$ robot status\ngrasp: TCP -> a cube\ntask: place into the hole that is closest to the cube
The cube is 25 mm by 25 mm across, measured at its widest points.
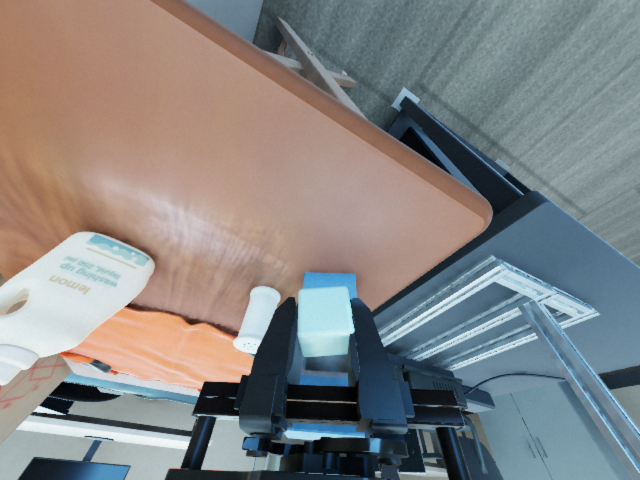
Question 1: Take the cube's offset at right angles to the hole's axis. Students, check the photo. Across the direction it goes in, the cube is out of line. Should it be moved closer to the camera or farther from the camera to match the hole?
Farther

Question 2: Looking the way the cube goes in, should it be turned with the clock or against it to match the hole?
With it

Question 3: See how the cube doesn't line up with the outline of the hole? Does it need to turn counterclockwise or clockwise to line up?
clockwise

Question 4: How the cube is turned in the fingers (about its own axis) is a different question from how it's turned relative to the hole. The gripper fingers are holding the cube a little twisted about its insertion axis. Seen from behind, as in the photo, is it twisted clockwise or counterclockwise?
Counterclockwise

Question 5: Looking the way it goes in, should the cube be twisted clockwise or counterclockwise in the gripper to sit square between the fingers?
It should be twisted clockwise in the gripper.
